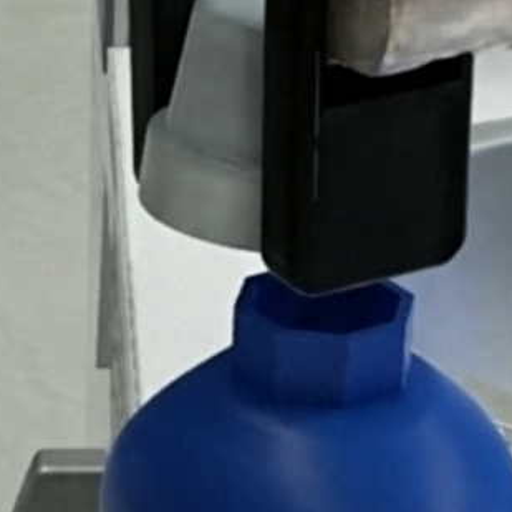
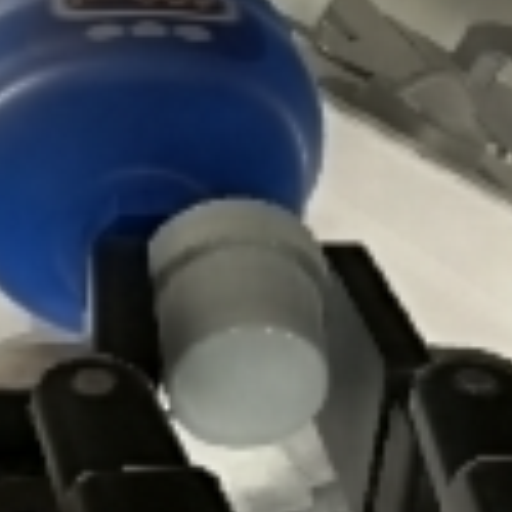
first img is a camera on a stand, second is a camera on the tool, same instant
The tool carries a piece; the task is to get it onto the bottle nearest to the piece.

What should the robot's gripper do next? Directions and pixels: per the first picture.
Swing the piece's rear end 7.4° left and 4.3° towards the camera, pivoting on its leading end. Shift the piece 8.1 mm right and 7.0 mm towards the camera. Then push it straight on.
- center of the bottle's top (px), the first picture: [324, 299]
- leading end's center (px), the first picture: [251, 215]
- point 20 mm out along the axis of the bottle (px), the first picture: [332, 125]
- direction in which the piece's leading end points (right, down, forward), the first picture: [-0.18, 0.92, 0.35]
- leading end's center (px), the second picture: [230, 278]
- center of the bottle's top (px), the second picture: [149, 276]
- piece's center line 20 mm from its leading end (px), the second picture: [244, 372]
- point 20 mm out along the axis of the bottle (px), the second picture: [156, 347]
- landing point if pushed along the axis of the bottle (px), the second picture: [226, 257]
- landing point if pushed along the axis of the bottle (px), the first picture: [249, 269]
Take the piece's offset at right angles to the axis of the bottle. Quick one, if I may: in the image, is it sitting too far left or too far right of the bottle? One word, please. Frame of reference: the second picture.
right
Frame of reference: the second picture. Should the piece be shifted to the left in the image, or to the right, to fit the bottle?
It should be shifted to the left.
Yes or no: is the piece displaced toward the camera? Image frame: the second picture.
Yes
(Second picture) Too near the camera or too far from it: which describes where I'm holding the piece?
Too near the camera.
